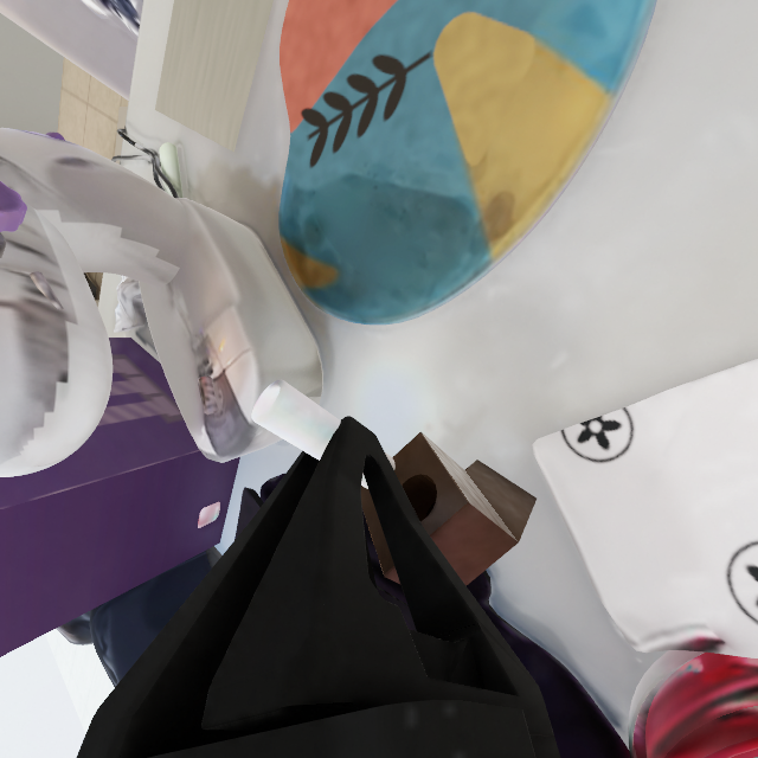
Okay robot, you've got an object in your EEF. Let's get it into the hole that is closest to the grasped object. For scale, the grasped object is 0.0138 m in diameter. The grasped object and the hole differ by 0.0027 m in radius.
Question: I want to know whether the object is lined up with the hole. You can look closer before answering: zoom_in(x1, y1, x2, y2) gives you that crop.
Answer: zoom_in(260, 370, 460, 570)
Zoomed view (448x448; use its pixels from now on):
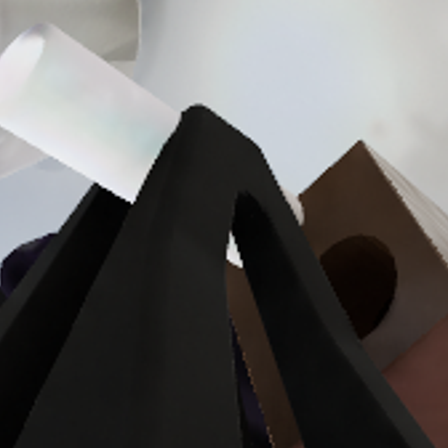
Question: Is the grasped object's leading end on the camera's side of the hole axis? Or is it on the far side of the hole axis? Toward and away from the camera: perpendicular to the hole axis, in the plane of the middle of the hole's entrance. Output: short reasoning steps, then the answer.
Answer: Leading end at (269, 231), hole at (347, 288)
Gap along the axis ≈ 18.1 mm
Pushed straight in, it lands at (336, 278)
Its miss has a component of 14.9 px away from the camera
Scale that way ≈ 4.43 px/mm
Offset = 14.9 / 4.43 = 3.4 mm
Answer: far side
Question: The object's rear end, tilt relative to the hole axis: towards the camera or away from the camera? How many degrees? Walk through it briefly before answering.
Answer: Leading end at (269, 231)
50 mm back along its center line: (15, 67)
If it were straight, that would be at (20, 55)
The difference has a component of 2.9 px towards the camera
At about 2.65 px/mm, that's 2.9 / 2.65 = 1.1 mm
Its rear end leans asin(1.1 / 50) = 1° that way, so its leading end points away from the camera
Answer: 1° towards
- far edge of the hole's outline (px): (314, 264)
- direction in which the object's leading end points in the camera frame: [0.64, 0.56, 0.53]
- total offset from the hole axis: 3.4 mm
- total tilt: 2°
